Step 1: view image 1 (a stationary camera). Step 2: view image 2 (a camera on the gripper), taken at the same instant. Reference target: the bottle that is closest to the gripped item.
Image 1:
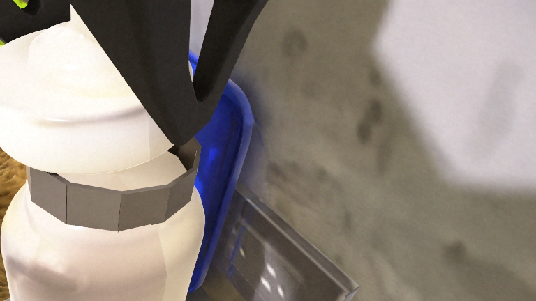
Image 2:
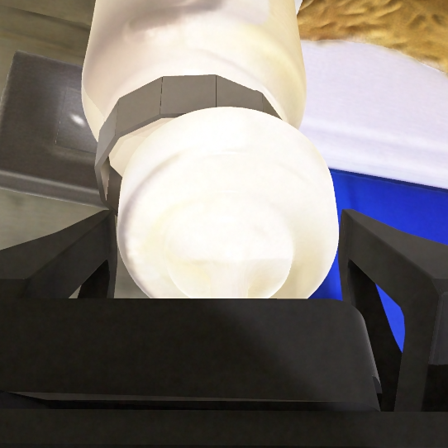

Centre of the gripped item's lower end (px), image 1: (102, 112)
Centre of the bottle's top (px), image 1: (121, 140)
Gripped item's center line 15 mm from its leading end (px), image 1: (97, 69)
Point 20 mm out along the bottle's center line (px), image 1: (127, 81)
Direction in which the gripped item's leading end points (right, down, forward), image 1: [-0.20, 0.75, 0.63]
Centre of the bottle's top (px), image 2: (192, 184)
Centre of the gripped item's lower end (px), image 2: (227, 201)
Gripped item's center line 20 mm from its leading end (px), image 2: (228, 255)
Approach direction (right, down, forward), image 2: [0.02, -0.76, 0.65]
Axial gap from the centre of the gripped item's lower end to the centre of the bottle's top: 5.5 mm
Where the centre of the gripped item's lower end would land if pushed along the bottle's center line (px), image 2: (226, 185)
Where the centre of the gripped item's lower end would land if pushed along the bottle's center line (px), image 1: (101, 128)

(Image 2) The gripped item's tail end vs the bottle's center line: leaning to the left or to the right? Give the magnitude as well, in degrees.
0°

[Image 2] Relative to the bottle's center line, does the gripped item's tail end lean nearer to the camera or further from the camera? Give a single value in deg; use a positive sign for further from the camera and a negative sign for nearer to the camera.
-11

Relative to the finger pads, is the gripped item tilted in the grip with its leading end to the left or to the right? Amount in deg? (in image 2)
0°

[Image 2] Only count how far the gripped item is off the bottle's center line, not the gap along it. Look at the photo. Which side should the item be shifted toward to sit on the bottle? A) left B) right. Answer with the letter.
A

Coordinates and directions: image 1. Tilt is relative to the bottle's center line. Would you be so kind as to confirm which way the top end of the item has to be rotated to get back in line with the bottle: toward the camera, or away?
Away
